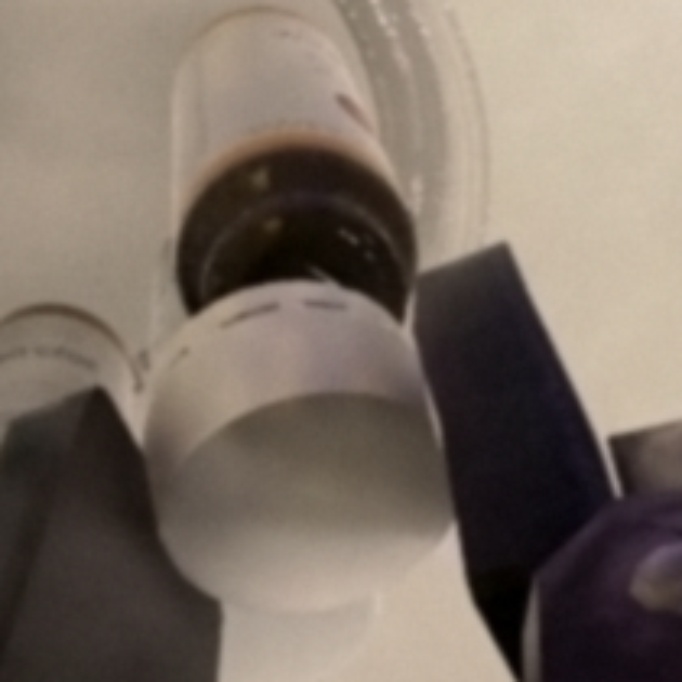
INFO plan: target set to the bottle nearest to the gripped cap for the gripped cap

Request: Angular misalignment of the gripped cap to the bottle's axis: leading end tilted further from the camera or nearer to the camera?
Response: nearer

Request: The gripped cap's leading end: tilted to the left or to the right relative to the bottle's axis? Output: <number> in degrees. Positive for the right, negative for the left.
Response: -4

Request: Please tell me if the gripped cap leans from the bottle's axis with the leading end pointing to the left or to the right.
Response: left

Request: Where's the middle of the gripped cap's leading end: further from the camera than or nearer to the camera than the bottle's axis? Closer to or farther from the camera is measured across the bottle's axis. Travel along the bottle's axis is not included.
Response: nearer

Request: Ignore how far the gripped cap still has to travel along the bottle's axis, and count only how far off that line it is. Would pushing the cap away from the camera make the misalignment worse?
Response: No

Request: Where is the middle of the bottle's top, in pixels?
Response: (306, 309)

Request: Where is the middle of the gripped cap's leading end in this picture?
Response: (282, 392)

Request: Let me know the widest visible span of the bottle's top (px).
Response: 203 px

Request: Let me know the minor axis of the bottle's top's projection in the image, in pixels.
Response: 178 px

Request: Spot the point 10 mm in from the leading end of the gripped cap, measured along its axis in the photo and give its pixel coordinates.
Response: (306, 479)

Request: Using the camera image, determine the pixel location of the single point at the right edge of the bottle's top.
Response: (406, 290)

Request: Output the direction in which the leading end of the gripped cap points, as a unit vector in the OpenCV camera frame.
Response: [-0.13, -0.42, 0.90]

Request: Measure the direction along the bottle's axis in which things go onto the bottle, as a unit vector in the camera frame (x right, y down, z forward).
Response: [-0.04, -0.29, 0.96]

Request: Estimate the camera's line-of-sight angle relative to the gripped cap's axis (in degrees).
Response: 39°

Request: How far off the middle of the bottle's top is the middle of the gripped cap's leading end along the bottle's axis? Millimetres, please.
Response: 18.4 mm

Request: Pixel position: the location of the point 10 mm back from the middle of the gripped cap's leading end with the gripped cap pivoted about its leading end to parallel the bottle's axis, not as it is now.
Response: (293, 464)

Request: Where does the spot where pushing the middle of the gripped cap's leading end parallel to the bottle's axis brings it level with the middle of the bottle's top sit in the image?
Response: (267, 288)
